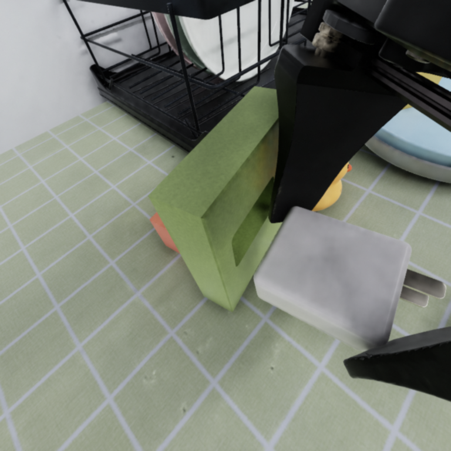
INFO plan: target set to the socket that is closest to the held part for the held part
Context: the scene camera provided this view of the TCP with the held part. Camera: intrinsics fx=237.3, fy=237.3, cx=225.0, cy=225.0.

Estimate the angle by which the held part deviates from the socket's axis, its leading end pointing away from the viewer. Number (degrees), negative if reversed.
+2
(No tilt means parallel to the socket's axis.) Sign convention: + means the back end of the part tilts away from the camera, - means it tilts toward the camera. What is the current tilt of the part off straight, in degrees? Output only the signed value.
-2
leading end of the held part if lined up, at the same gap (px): (280, 231)
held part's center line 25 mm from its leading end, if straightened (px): (322, 271)
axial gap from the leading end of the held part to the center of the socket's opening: 1.4 cm
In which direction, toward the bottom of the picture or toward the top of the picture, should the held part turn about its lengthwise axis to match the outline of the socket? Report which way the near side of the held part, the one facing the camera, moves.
up
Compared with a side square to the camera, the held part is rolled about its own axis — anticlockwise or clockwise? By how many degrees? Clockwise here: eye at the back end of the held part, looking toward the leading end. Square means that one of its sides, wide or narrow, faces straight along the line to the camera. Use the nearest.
24° clockwise
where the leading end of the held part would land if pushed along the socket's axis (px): (247, 239)
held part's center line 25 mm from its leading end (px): (322, 271)
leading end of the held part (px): (272, 250)
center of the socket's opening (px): (255, 221)
